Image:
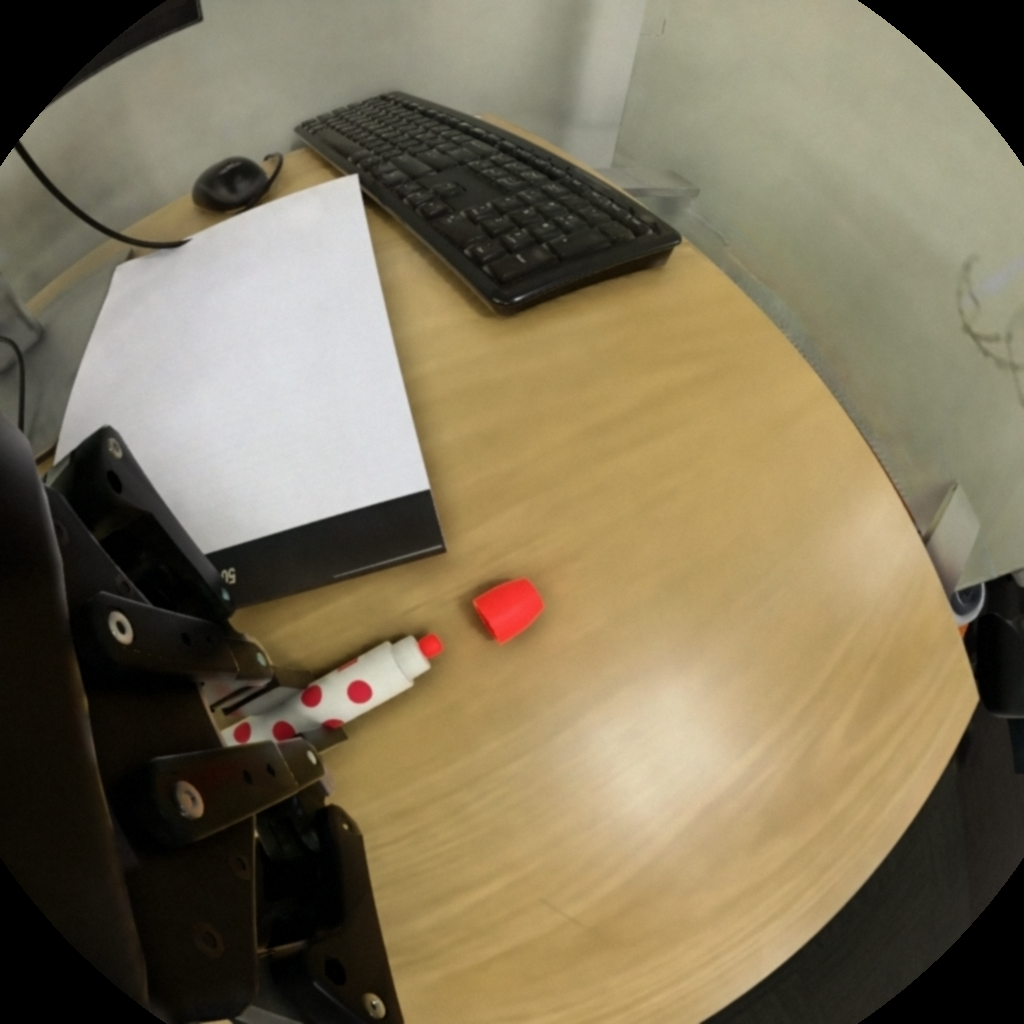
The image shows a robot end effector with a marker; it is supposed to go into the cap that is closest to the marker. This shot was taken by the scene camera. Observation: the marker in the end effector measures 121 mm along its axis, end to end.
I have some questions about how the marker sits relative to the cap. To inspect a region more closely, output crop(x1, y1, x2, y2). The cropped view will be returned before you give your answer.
crop(300, 560, 530, 790)
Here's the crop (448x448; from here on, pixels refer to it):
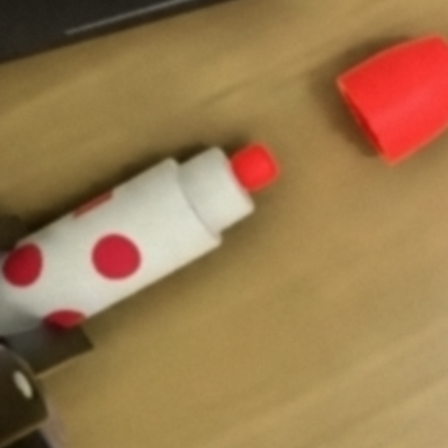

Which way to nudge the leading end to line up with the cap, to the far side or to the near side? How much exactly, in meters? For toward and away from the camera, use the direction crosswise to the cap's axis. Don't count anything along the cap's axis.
Hard to tell from this view: somewhere between 0.0040 m to the near side and 0.0120 m to the far side. I'd look again from closer, or from another side.

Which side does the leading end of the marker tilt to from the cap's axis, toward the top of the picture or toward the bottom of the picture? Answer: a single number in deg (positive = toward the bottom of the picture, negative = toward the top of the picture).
0
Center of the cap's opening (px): [363, 122]
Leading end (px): [271, 157]
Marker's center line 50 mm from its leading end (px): [28, 292]
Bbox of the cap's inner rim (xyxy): [343, 88, 384, 154]
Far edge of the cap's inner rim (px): [360, 123]
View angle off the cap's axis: 85 deg
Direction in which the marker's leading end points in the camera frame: [0.84, -0.48, 0.27]
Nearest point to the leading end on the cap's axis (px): [280, 171]
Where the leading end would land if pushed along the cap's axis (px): [354, 107]
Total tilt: 0 deg
